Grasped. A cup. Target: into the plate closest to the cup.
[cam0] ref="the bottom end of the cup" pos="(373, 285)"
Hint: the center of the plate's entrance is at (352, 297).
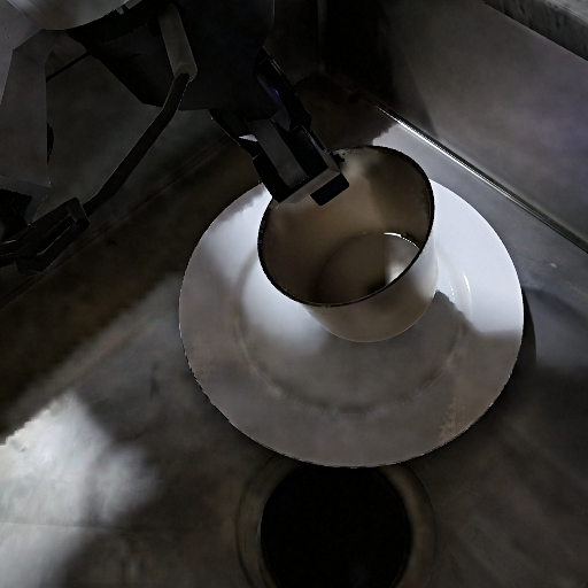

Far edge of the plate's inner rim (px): (361, 169)
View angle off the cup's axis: 29.4°
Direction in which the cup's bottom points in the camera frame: [0.33, 0.42, 0.84]
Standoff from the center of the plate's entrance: 13 mm
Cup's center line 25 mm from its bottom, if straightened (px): (375, 264)
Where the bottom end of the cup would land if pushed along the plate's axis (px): (372, 294)

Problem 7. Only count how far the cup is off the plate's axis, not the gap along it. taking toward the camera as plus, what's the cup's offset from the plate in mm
-3 mm

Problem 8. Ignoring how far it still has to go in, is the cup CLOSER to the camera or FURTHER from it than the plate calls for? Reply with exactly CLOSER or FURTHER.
FURTHER

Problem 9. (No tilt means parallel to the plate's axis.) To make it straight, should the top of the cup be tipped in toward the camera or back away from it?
It should be tipped 3.5 degrees back away from the camera.

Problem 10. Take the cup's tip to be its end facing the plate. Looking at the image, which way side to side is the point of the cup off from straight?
Right
